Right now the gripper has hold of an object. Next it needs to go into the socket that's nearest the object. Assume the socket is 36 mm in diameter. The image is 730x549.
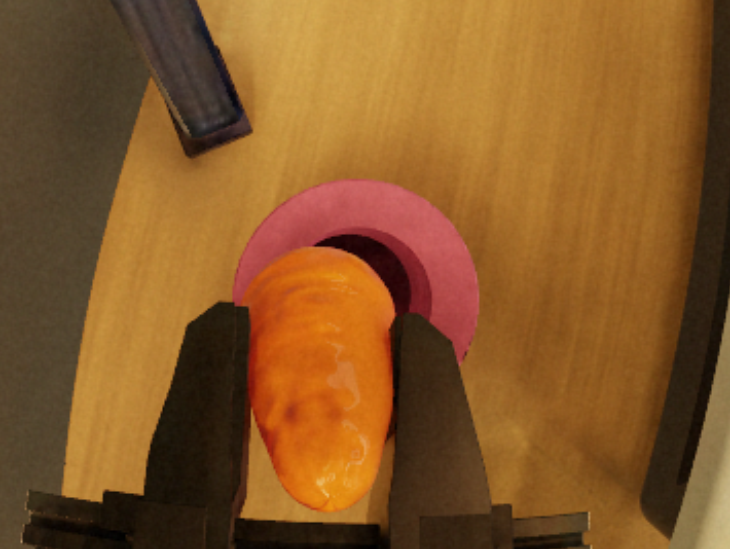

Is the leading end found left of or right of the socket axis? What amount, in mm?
Left, 10 mm
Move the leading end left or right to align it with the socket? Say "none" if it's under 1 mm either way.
Right
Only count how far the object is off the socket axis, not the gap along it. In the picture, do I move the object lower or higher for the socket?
Move it higher in the picture.
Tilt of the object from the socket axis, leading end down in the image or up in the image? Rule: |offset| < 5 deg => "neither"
Up
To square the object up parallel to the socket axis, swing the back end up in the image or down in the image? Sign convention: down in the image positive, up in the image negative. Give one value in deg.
-25
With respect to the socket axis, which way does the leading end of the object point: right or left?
Left
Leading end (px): [315, 309]
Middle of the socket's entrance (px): [357, 302]
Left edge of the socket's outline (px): [280, 302]
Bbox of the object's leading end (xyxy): [244, 243, 386, 369]
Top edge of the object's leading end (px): [317, 243]
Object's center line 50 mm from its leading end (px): [327, 460]
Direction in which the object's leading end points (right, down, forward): [-0.05, -0.25, 0.97]
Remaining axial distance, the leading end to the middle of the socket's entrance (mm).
Can't tell exactly when looking along the axis: roughly 0 to 15 mm. A look from the side would settle it.
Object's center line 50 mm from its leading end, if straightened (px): [316, 332]
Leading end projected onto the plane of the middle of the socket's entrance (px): [315, 306]
